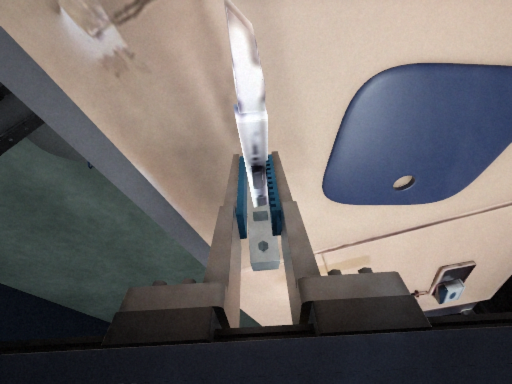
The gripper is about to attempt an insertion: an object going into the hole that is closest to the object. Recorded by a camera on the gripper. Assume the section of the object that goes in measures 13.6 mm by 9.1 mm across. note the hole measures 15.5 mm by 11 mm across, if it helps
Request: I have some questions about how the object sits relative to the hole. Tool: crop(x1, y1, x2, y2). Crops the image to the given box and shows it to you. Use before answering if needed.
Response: crop(200, 150, 300, 250)
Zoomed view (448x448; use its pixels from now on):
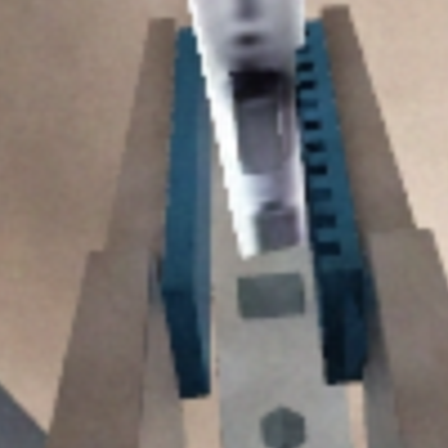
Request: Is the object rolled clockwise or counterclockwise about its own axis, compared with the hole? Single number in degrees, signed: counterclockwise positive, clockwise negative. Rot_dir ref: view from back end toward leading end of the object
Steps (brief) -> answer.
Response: Across its leading end, its midline runs from (237, 238) to (301, 226)
Matched to the hole, that would run from (237, 235) to (301, 229)
So it's rolled about 6° counterclockwise
Answer: 6
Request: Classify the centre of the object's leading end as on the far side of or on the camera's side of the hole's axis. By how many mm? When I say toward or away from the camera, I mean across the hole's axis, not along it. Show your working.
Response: Leading end at (269, 232), hole at (271, 295)
Gap along the axis ≈ 31.2 mm
Pushed straight in, it lands at (274, 292)
Its miss has a component of 2.9 px away from the camera
Scale that way ≈ 3.96 px/mm
Offset = 2.9 / 3.96 = 0.7 mm
Answer: 0.7 mm to the far side
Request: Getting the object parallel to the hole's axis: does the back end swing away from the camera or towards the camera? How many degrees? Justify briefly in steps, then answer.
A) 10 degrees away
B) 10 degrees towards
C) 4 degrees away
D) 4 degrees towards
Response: If it were straight, the object would be seen about 27° from end-on
It's seen about 17° from end-on
Its back end leans 27 - 17 = 10° towards the camera, so its leading end points away from the camera
Answer: A
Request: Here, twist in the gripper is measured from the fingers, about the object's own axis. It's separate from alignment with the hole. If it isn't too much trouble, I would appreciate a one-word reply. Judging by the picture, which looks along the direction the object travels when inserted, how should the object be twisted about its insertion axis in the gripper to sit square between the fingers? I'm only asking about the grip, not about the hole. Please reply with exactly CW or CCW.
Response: CW
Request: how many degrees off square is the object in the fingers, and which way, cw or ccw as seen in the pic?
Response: 7° ccw
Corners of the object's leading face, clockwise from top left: (234, 219), (297, 206), (305, 246), (241, 259)
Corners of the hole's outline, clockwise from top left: (236, 277), (301, 271), (306, 314), (239, 320)
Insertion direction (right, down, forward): [0.05, 0.49, 0.87]
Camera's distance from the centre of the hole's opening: 23.4 cm
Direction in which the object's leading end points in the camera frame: [0.04, 0.34, 0.94]
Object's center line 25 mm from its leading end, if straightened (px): (265, 172)
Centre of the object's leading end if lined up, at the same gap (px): (266, 236)
